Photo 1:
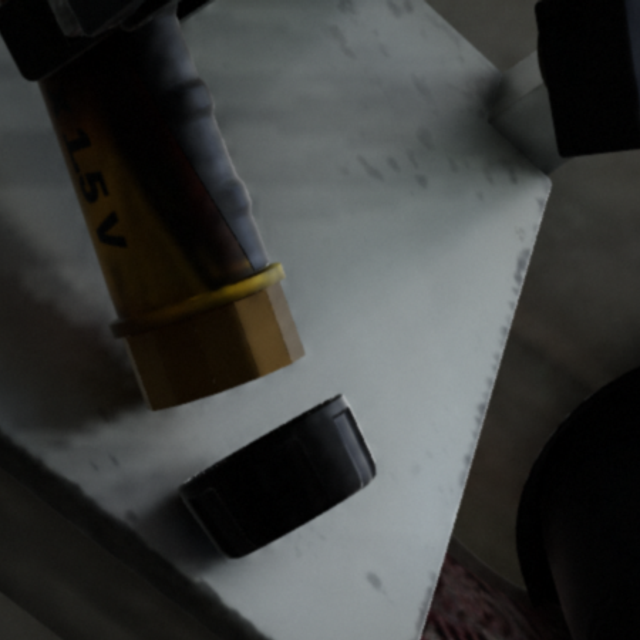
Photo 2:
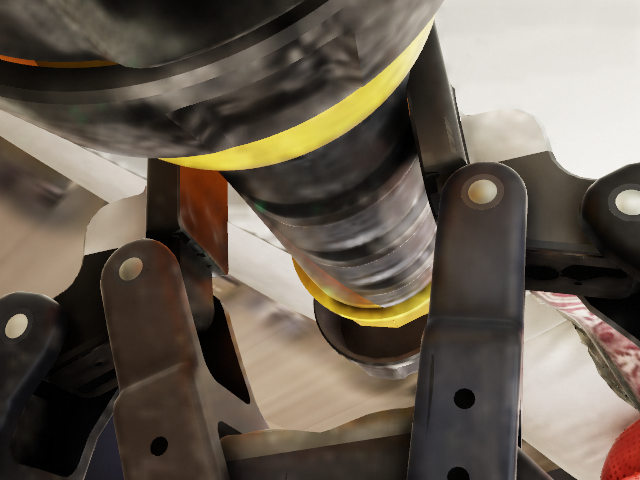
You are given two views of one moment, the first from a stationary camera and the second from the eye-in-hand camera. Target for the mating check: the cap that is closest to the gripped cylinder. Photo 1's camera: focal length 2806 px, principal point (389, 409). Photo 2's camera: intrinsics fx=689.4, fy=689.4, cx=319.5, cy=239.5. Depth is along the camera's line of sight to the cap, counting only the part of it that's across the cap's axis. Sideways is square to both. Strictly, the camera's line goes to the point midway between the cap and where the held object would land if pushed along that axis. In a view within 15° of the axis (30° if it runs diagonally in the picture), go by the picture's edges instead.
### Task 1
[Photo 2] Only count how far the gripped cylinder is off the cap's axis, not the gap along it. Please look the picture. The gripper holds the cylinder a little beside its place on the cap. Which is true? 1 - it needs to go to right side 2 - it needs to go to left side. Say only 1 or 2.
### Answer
2
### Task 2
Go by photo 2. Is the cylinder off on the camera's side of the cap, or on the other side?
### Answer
the other side
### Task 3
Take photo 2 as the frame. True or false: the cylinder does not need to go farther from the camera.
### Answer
True
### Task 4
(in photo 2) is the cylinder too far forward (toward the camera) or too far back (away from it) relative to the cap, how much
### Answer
too far back, 2.1 mm
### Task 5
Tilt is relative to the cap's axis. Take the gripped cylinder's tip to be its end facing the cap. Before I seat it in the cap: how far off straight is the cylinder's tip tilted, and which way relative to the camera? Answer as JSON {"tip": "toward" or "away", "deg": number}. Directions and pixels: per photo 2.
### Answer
{"tip": "away", "deg": 11}
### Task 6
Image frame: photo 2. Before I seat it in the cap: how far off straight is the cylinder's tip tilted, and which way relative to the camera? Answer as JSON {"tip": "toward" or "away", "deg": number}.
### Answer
{"tip": "away", "deg": 11}
